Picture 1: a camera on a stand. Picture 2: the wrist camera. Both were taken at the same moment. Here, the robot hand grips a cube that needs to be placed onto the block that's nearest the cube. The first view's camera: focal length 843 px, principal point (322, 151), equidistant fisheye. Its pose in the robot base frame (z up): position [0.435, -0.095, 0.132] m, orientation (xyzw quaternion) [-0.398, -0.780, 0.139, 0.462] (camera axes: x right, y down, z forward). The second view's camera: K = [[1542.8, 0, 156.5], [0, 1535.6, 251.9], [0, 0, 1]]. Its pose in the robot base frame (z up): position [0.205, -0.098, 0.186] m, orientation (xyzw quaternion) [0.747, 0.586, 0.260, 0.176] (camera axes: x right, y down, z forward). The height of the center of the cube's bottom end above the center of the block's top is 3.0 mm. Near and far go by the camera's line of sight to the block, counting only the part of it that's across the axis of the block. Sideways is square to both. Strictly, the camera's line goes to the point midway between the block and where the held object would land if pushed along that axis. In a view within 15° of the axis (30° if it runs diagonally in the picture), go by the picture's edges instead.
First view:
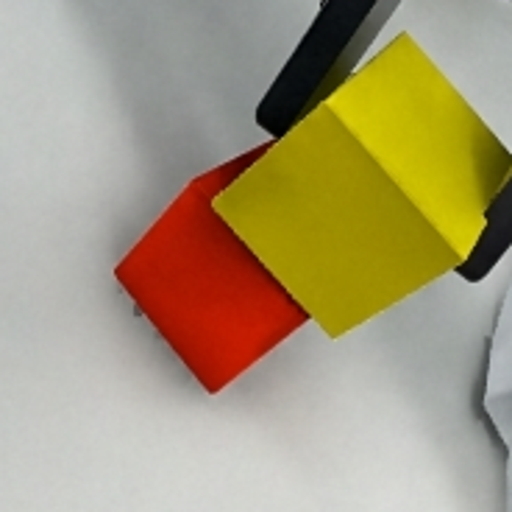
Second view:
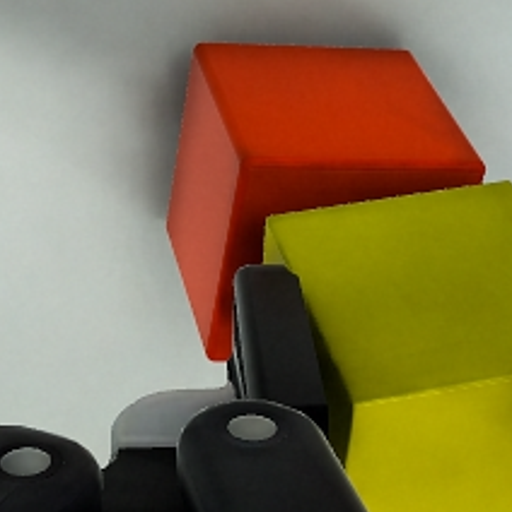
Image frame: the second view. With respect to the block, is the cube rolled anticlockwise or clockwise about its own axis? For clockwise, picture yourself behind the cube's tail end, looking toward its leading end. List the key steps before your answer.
Across its leading end, its midline runs from (258, 314) to (491, 276)
Matched to the block, that would run from (260, 301) to (488, 289)
So it's rolled about 8° anticlockwise
So: anticlockwise

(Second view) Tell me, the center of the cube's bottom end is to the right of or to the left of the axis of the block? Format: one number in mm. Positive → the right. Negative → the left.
1.9

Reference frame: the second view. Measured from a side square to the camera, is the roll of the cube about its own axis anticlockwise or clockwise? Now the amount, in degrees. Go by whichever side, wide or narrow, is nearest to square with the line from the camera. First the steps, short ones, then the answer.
Across its leading end, its midline runs from (258, 314) to (491, 276)
Square to the camera, that would run from (266, 350) to (488, 238)
So it's rolled about 25° clockwise
So: clockwise, 25°

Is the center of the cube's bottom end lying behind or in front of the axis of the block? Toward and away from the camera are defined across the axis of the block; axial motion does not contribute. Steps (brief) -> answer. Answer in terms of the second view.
The second view: leading end at (376, 294), block at (345, 269)
The first view: leading end at (313, 226), block at (295, 217)
Let g be the gap along the axis, d the offset away from the second view's camera, and s the offset to the right in the second view
s ≈ 1.9 mm
In the second view it looks 4.3 mm out along the axis: 0.64 g + 0.77 d - 0.01 s = 4.3
In the first view it looks 1.2 mm out along the axis: 0.8 g - 0.53 d + 0.27 s = 1.2
Solving: g = 3.0 mm, d = 3.2 mm
So: behind

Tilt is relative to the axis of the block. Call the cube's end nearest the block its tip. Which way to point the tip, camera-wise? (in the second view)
Away from the camera.

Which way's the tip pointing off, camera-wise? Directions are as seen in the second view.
Toward the camera.
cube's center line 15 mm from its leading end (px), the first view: (370, 183)
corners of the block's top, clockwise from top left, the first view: (192, 176), (284, 130), (385, 252), (308, 321)
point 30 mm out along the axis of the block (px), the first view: (410, 112)
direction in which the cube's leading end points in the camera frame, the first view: [-0.61, 0.51, 0.61]
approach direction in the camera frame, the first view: [-0.61, 0.58, 0.53]
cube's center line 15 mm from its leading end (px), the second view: (422, 382)
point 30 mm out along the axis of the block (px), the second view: (426, 436)
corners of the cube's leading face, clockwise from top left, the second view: (264, 214), (511, 177), (474, 365), (252, 403)
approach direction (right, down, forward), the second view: [-0.18, -0.57, 0.80]
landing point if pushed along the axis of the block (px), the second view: (369, 280)
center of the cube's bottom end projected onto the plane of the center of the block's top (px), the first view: (303, 235)
